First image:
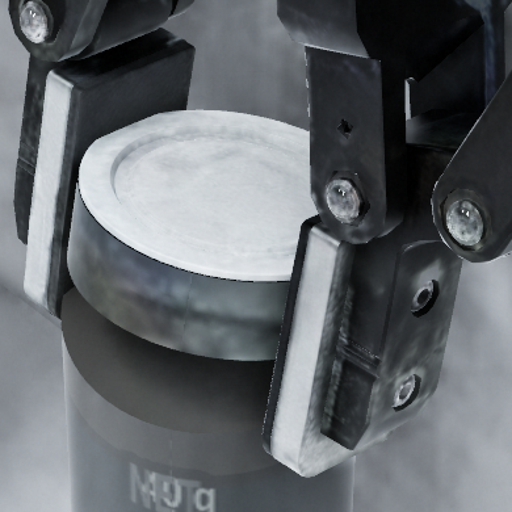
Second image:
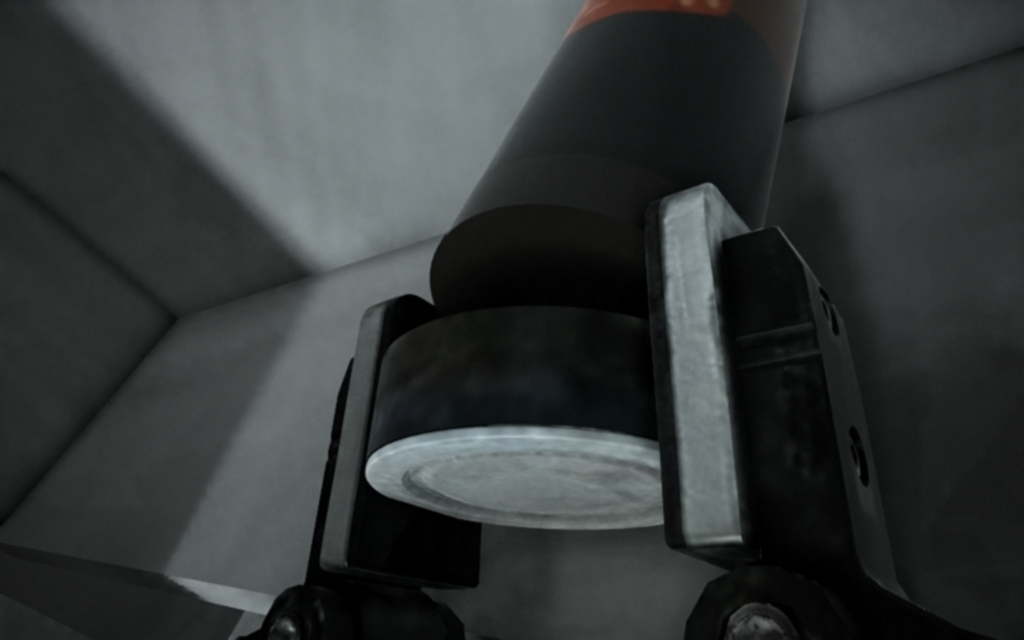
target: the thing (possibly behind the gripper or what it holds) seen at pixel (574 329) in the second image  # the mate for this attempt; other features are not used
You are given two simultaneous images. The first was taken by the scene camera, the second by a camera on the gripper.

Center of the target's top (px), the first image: (211, 313)
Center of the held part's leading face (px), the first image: (219, 273)
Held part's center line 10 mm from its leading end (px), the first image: (230, 208)
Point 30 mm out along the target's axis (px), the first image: (212, 164)
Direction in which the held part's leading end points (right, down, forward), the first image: [-0.13, 0.81, 0.57]
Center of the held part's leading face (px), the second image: (549, 386)
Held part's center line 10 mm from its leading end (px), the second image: (546, 467)
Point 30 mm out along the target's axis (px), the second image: (488, 548)
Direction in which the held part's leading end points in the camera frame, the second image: [0.06, -0.89, 0.46]
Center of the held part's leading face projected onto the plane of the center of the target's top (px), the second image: (570, 332)
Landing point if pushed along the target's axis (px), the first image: (219, 314)
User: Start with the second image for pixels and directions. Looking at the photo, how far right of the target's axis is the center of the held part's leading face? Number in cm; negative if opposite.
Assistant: 0.0
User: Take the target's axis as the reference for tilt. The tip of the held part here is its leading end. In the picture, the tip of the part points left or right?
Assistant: left
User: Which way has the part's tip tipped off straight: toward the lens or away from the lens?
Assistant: Toward the lens, by 8.8°.
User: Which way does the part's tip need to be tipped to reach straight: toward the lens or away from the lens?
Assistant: Away from the lens, by 8.8°.
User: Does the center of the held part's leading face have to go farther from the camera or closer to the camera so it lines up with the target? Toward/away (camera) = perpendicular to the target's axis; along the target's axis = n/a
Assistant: Closer
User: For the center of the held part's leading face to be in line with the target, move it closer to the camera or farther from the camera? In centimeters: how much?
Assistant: Closer, 0.1 cm
